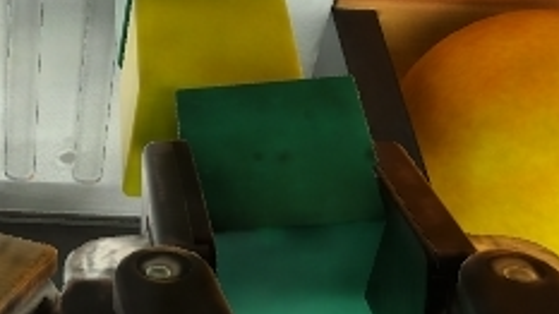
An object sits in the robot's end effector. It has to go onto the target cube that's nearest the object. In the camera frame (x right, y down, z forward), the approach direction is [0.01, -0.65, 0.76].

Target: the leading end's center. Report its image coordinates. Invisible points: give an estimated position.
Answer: [264, 139]

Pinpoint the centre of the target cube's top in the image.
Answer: [211, 153]

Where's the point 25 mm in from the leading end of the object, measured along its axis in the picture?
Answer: [285, 261]

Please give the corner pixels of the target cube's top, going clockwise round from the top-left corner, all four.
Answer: [139, 91], [309, 100], [275, 208], [122, 200]

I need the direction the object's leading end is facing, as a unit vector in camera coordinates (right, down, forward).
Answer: [0.01, -0.65, 0.76]

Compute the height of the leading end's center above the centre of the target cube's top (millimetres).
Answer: 1.7 mm

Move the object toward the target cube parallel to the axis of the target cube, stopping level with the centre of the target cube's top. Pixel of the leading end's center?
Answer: [262, 131]

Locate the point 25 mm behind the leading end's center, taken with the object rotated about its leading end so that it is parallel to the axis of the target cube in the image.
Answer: [285, 261]

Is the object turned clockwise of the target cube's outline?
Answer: No.

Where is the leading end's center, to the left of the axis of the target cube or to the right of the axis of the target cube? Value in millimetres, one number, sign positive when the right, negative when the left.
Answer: +9.5

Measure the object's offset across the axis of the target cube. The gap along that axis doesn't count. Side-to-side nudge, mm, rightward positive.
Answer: -9.5 mm

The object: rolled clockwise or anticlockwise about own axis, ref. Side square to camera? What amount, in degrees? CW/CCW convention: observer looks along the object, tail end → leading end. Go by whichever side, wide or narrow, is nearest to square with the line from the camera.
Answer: clockwise, 6 degrees

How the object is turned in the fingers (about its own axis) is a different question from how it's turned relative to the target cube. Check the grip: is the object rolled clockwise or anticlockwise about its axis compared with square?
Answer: anticlockwise

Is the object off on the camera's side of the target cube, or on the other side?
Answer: the camera's side

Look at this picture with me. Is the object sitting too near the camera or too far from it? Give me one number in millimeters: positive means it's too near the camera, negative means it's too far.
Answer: +3.9 mm
